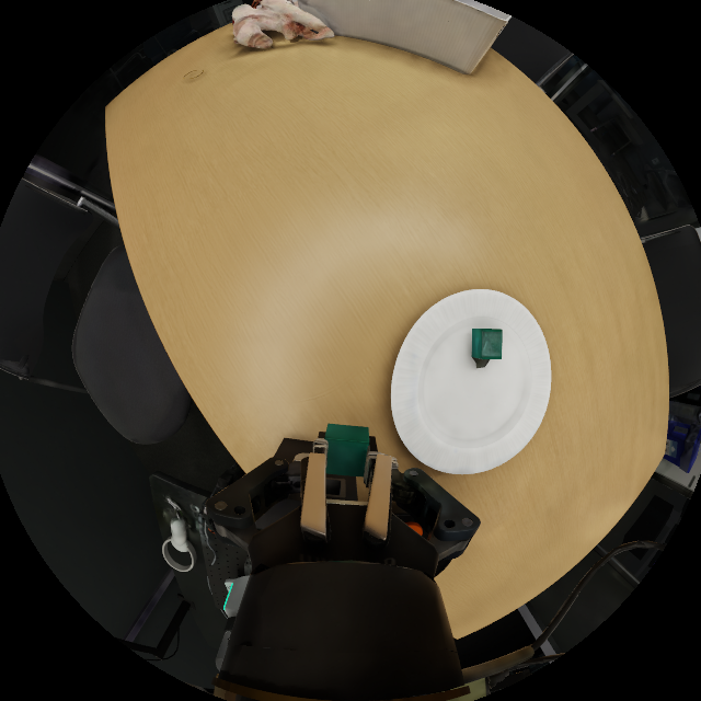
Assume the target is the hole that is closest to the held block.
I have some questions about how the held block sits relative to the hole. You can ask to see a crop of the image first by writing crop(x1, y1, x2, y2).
crop(280, 410, 410, 540)
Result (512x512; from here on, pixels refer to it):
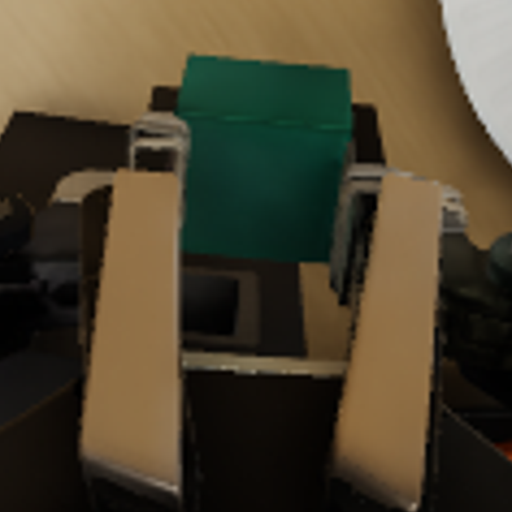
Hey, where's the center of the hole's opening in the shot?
x=163, y=299
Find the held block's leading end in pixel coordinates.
x=252, y=224
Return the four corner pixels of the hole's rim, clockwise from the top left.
x=94, y=262, x=240, y=278, x=238, y=337, x=79, y=319
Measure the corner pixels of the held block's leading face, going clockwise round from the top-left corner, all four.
x=179, y=184, x=330, y=198, x=331, y=266, x=166, y=251
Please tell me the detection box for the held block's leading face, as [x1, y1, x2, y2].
[166, 184, 331, 266]
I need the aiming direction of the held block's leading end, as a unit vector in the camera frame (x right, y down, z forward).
[-0.09, 0.97, 0.24]
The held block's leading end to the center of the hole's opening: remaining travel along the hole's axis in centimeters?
2.40 cm
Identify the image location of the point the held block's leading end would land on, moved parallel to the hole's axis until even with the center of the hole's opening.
x=240, y=316
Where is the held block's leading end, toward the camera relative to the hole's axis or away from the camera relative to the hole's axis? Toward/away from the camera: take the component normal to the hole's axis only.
Toward
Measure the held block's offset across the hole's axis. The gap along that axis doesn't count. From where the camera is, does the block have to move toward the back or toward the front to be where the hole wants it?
back
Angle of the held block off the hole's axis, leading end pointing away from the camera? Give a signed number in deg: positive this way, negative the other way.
9.6
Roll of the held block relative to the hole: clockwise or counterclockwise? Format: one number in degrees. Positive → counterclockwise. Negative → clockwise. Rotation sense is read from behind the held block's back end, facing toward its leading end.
-2.3
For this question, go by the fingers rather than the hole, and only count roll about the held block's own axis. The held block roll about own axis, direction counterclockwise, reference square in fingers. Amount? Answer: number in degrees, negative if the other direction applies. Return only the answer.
-2.1
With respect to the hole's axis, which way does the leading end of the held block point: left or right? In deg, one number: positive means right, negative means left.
1.3
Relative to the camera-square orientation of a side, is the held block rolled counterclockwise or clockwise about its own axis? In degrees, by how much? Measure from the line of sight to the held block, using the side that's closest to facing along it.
0.3 deg counterclockwise
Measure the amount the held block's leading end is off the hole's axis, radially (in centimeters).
1.73
